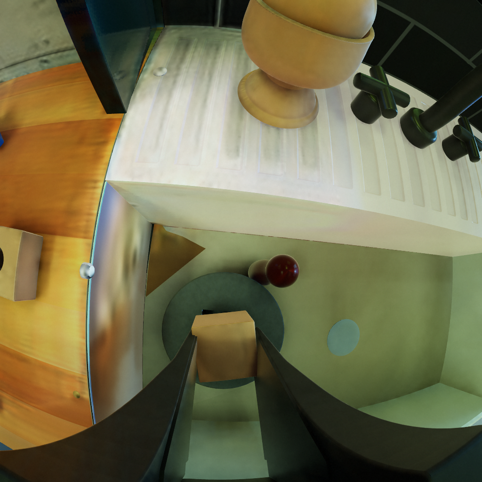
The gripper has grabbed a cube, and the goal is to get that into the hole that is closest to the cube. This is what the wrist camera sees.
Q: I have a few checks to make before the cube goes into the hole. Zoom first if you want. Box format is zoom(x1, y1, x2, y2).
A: zoom(190, 270, 290, 370)
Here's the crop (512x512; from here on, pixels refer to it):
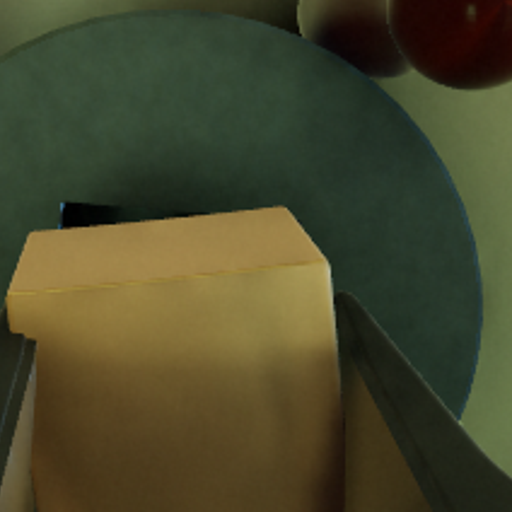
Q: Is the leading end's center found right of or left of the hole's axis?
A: left
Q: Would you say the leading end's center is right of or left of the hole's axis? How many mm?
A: left, 0.9 mm
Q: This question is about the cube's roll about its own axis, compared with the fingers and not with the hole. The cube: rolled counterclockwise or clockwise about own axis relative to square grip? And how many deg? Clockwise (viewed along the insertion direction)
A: counterclockwise, 9 deg
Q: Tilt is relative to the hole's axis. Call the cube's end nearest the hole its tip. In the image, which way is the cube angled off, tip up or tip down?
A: Tip up
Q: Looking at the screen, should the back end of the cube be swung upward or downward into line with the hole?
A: upward
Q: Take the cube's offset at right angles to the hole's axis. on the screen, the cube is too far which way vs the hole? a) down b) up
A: b
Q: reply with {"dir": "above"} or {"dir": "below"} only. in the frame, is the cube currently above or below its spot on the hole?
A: {"dir": "above"}
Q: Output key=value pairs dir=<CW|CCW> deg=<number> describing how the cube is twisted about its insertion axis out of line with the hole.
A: dir=CCW deg=11
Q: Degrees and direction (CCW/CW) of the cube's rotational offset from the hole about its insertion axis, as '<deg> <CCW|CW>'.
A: 11 CCW
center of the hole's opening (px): [172, 327]
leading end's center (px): [171, 341]
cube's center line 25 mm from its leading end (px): [182, 412]
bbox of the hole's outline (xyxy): [43, 201, 303, 443]
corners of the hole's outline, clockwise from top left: [60, 201], [303, 220], [282, 443], [43, 428]
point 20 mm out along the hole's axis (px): [183, 369]
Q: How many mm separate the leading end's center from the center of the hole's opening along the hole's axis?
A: Hard to tell when looking along the axis: probably 0 to 16 mm. A look from the side would help.
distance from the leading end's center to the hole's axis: 1.8 mm
